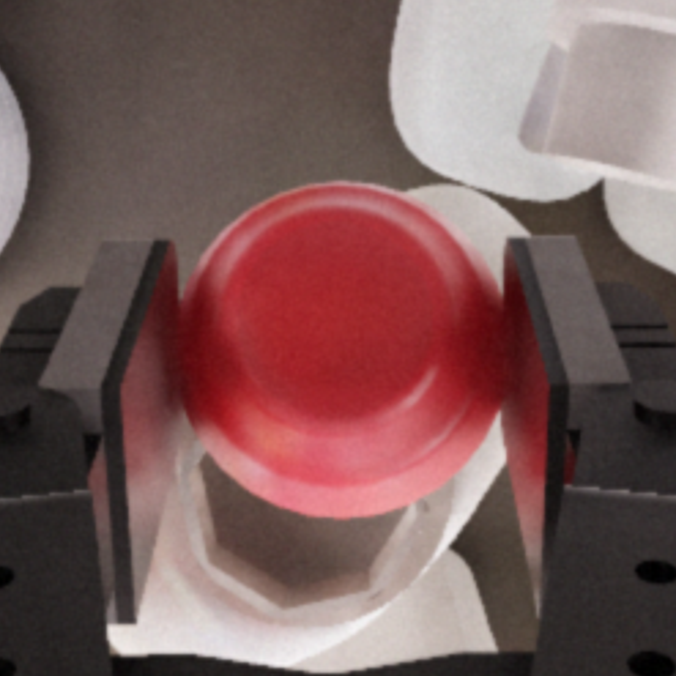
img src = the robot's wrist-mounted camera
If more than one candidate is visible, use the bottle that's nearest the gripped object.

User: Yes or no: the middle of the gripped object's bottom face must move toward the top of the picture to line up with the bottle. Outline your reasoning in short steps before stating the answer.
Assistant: Leading end at (342,348), bottle at (302,494)
Gap along the axis ≈ 10.8 mm
Pushed straight on, it lands at (342,340)
Its miss has a component of 153.9 px toward the top of the picture
Scale that way ≈ 8.96 px/mm
Offset = 153.9 / 8.96 = 17.2 mm
Answer: no

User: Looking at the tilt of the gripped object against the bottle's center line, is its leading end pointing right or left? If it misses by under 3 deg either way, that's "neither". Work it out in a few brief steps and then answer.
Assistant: Leading end at (342,348)
20 mm back along its center line: (337,327)
If it were straight, that would be at (340,365)
The difference has a component of 2.9 px left
At about 10.88 px/mm, that's 2.9 / 10.88 = 0.3 mm
Its tail end leans asin(0.3 / 20) = 1° that way, so its leading end points right
Answer: neither

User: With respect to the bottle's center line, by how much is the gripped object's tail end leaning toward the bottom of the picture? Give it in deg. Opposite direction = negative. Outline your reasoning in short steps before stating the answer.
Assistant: Leading end at (342,348)
20 mm back along its center line: (337,327)
If it were straight, that would be at (340,365)
The difference has a component of 36.9 px toward the top of the picture
At about 10.86 px/mm, that's 36.9 / 10.86 = 3.4 mm
Its tail end leans asin(3.4 / 20) = 10° that way, so its leading end points toward the bottom of the picture
Answer: -10
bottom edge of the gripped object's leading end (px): (341,518)
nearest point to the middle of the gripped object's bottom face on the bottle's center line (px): (299,512)
